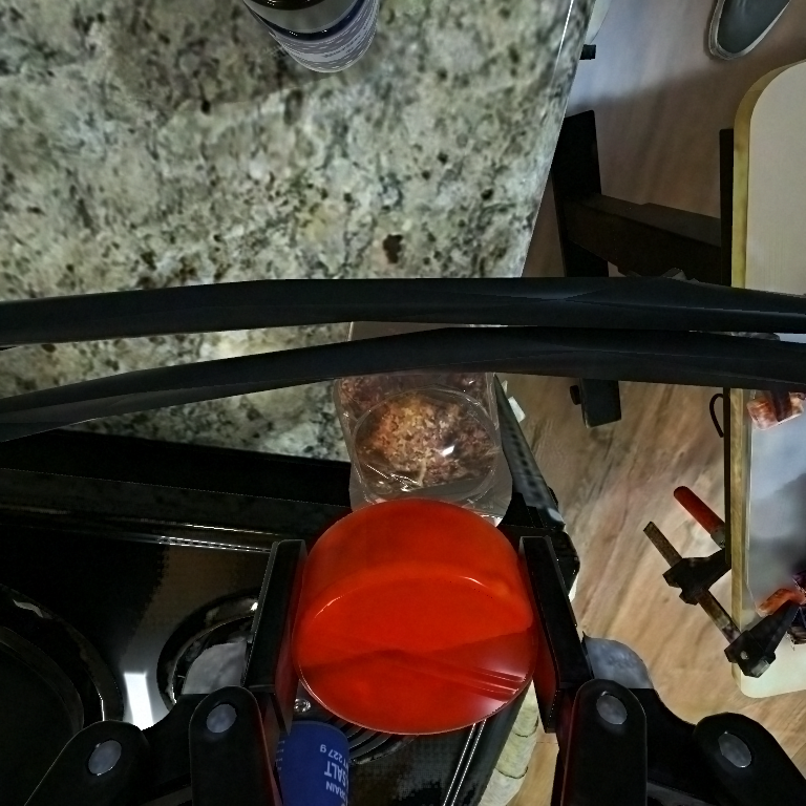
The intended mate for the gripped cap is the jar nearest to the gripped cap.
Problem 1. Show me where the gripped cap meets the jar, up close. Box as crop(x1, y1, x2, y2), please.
crop(180, 330, 620, 770)
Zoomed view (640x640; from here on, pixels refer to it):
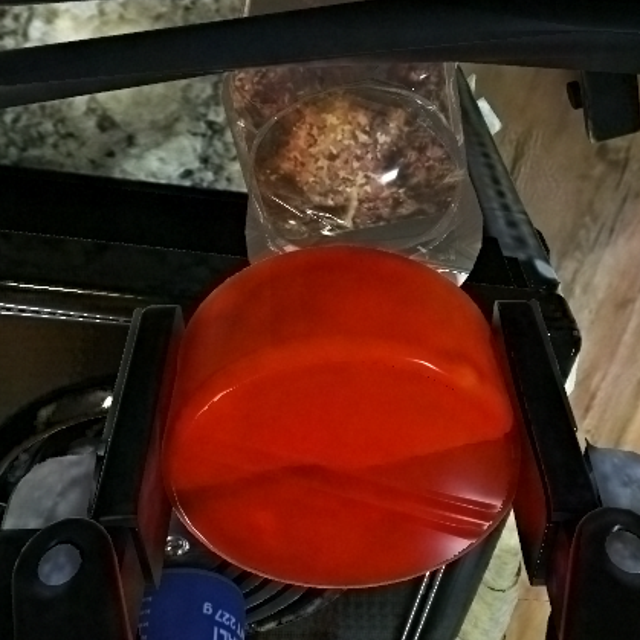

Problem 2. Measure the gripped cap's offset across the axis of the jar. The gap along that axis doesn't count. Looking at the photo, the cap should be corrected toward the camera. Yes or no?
Yes

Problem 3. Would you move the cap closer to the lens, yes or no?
Yes

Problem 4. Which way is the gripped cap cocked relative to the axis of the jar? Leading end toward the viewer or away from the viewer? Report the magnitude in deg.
Away, 1 degree

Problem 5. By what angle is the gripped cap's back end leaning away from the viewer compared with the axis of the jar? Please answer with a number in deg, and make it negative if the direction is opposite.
-1

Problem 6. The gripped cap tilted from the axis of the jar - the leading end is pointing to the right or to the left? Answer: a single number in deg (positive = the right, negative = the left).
1

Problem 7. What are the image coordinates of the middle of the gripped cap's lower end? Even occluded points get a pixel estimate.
[338, 372]

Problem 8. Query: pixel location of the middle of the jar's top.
[363, 239]

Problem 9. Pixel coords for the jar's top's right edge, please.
[484, 229]

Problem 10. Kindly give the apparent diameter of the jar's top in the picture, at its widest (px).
238 px

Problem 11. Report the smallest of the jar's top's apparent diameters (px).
192 px

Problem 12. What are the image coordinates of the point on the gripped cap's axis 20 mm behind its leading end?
[341, 472]

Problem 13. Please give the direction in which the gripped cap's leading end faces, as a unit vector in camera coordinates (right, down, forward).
[-0.01, -0.45, 0.89]

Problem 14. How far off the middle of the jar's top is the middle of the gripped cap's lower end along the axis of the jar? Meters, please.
0.0310 m

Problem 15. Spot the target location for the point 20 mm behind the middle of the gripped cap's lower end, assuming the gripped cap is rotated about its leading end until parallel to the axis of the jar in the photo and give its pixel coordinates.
[343, 472]

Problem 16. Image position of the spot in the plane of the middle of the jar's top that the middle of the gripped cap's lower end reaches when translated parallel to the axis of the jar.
[332, 260]
